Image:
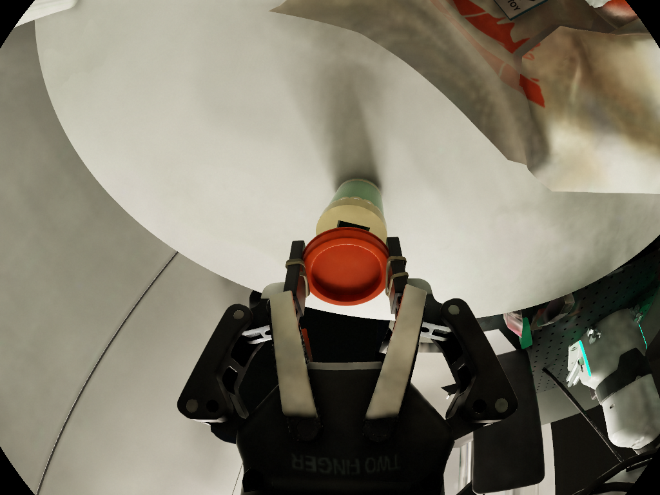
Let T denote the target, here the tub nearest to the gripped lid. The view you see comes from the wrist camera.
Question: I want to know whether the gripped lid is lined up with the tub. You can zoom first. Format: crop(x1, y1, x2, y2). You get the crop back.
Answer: crop(260, 180, 430, 350)
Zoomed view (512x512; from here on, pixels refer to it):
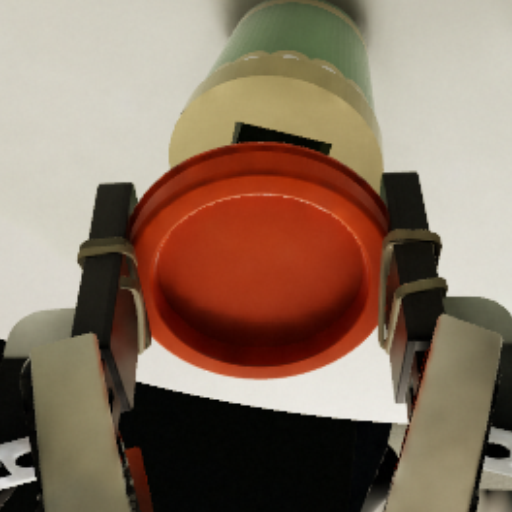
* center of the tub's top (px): (274, 170)
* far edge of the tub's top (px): (258, 248)
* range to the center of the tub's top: 17.0 cm
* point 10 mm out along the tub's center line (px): (268, 199)
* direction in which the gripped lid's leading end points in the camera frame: [0.04, -0.55, 0.83]
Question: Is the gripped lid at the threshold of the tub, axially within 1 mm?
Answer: no
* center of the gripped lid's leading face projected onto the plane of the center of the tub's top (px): (279, 174)
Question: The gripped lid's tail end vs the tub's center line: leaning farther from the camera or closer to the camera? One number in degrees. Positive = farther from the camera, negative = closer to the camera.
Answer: -7
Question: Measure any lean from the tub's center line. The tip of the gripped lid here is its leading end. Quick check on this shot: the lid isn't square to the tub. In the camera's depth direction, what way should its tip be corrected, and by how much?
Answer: Toward the camera, 7°
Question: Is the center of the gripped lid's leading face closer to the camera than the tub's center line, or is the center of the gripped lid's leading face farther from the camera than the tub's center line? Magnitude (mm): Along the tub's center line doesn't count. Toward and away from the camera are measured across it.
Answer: 0.8 mm farther
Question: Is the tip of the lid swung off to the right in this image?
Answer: No.
